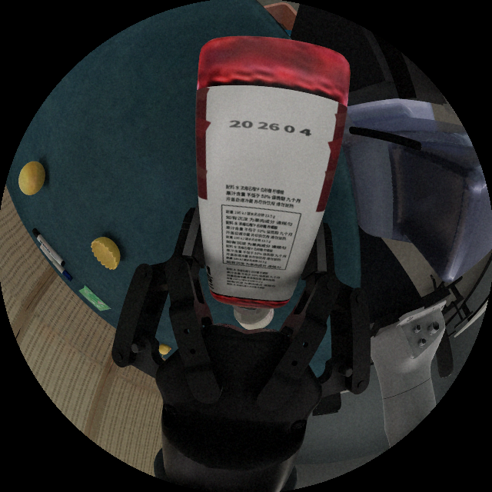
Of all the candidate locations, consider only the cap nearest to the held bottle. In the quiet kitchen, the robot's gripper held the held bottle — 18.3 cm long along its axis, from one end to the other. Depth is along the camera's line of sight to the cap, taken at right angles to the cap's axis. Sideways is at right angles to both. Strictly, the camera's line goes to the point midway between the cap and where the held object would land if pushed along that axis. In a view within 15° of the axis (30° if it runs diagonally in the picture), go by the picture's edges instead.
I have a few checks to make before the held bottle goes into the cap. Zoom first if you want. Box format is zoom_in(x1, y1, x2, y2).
zoom_in(160, 200, 340, 380)
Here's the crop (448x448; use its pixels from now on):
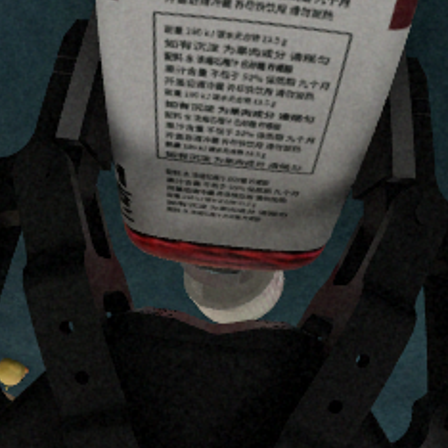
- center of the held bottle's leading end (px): (220, 251)
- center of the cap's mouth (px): (228, 266)
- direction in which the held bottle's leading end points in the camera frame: [-0.06, 0.78, 0.63]
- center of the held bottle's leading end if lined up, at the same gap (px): (220, 252)
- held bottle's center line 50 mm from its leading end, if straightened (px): (170, 161)
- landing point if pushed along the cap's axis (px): (228, 265)
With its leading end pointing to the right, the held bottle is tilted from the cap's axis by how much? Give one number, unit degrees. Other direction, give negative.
-19
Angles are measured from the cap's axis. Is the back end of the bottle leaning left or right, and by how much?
Right, 19°
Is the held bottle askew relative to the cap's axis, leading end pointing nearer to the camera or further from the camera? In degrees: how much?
further, 13°
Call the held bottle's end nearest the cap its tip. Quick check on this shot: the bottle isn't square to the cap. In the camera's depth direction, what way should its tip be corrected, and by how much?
Toward the camera, 13°
